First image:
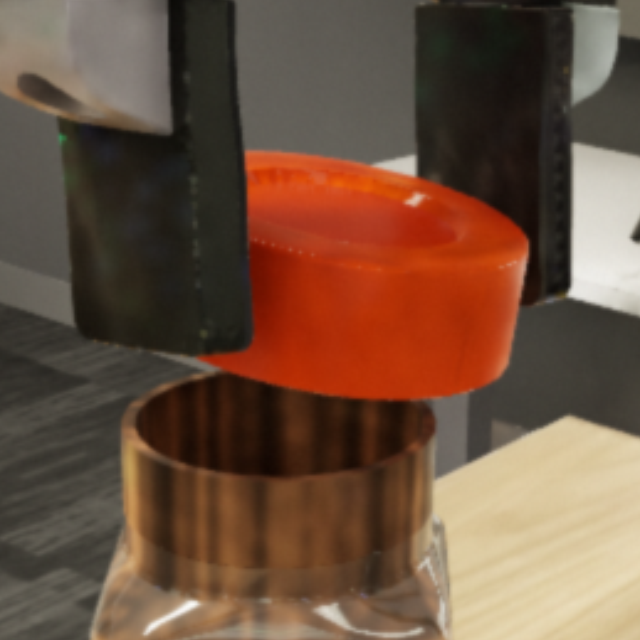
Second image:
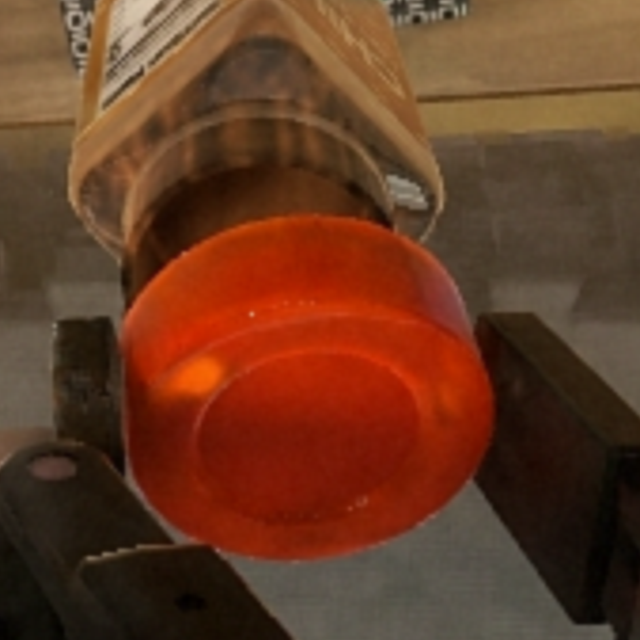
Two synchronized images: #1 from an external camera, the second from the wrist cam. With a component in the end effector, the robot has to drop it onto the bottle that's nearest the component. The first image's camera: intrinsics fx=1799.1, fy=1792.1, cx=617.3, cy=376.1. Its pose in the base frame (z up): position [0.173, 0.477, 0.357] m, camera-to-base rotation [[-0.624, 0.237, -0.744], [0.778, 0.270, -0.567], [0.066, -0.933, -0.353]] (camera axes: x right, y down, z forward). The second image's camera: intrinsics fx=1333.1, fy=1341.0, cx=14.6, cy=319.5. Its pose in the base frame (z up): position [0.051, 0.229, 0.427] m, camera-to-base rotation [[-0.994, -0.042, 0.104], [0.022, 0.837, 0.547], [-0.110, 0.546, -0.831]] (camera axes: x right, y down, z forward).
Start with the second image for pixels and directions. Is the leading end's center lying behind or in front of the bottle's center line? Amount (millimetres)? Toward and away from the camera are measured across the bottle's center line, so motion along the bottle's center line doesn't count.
behind, 4.2 mm

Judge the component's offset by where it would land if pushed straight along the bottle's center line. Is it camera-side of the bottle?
No.

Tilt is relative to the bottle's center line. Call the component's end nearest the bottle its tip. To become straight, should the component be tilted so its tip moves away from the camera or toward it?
It should be tilted so its tip moves away from the camera.

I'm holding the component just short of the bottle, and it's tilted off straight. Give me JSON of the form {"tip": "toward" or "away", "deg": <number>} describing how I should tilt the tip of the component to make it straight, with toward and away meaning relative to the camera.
{"tip": "away", "deg": 7}

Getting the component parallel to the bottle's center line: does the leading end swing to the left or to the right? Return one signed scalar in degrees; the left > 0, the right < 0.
-5

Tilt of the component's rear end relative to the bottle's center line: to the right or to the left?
right
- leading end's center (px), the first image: (324, 326)
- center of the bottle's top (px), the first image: (280, 419)
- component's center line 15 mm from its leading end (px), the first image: (345, 207)
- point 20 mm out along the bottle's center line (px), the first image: (280, 262)
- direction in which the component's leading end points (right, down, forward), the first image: [-0.22, 0.92, 0.33]
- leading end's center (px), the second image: (289, 357)
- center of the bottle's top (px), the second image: (258, 281)
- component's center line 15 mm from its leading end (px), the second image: (309, 441)
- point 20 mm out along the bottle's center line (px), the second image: (265, 368)
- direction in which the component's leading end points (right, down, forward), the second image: [0.00, -0.64, 0.77]
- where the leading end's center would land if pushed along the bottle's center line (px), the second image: (283, 305)
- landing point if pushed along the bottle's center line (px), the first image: (323, 420)
